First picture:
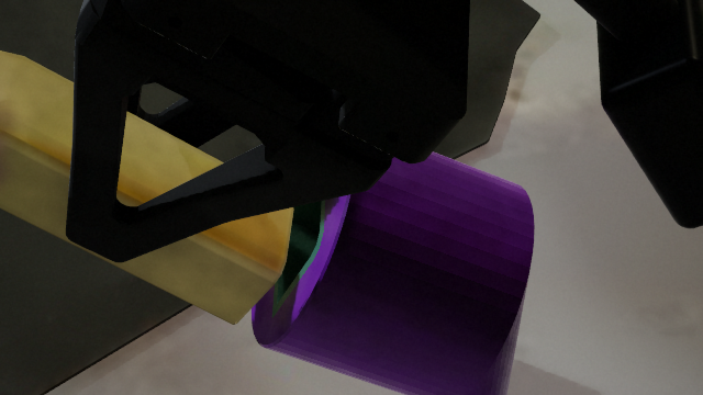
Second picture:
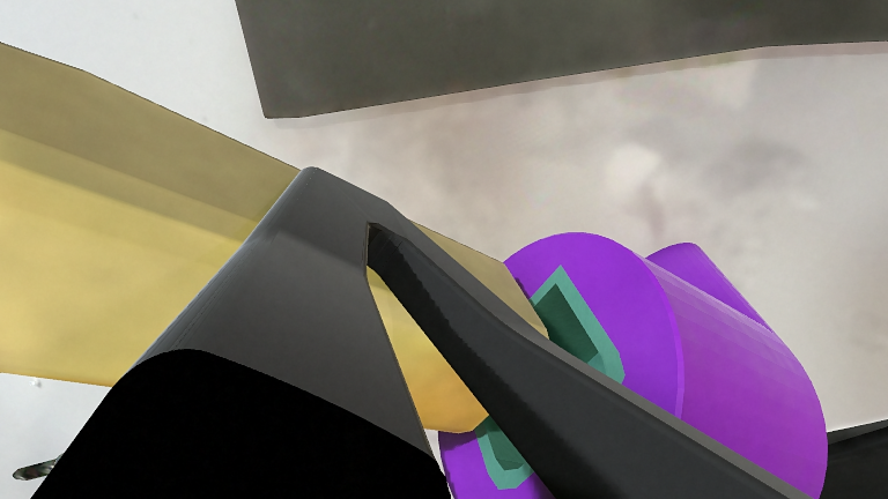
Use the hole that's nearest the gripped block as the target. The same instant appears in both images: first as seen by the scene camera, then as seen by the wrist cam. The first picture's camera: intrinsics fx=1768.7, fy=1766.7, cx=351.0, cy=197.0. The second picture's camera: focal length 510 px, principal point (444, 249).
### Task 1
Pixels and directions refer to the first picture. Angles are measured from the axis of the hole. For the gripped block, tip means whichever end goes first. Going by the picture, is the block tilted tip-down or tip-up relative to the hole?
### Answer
tip-down
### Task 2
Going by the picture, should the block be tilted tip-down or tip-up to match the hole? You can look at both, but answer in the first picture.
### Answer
tip-up
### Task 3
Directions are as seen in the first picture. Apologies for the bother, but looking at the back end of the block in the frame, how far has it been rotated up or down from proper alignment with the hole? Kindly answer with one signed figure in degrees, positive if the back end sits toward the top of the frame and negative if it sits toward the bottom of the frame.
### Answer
+8°
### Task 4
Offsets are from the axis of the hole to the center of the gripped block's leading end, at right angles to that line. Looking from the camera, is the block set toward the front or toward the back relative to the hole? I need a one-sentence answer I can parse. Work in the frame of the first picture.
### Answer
It is set toward the back.
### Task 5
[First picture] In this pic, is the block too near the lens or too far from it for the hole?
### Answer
Too far
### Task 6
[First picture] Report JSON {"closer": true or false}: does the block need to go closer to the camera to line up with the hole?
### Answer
{"closer": true}
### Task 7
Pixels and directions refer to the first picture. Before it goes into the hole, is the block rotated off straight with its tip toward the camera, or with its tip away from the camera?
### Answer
It's rotated with its tip away from the camera.
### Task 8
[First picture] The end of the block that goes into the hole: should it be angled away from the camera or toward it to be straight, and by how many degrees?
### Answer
Toward the camera, 3°
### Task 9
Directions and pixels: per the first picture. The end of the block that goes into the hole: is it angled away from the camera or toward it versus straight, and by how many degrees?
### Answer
Away from the camera, 3°
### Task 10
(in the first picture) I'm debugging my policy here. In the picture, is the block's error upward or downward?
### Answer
Downward
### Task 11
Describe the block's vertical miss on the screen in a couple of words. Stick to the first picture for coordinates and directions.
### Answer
Too far down
